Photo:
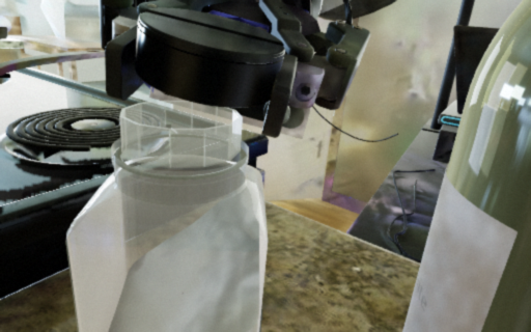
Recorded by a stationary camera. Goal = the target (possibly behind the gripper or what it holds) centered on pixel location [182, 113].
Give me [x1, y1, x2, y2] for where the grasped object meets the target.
[70, 0, 400, 330]
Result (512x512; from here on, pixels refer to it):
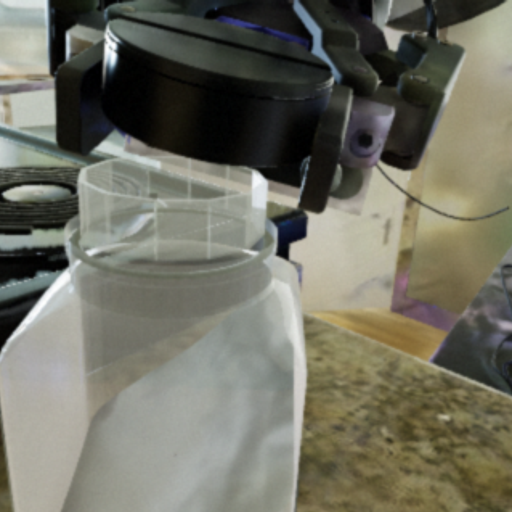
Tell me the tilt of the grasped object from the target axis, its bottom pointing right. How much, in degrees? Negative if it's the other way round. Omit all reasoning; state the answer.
-7.5
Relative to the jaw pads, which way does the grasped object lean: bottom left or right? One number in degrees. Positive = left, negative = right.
0.4
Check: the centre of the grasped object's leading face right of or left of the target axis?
Right
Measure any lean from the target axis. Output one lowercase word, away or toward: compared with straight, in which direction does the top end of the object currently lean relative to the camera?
toward
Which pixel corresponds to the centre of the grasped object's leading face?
(213, 121)
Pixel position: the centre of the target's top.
(174, 175)
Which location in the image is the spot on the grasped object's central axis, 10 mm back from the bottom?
(219, 83)
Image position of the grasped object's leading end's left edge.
(101, 101)
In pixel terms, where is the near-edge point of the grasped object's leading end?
(213, 164)
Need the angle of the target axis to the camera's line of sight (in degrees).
76.1
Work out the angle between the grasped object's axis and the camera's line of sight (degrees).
70.8
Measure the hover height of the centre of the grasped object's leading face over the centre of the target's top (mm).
15
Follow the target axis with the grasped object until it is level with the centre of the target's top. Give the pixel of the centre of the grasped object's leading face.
(211, 176)
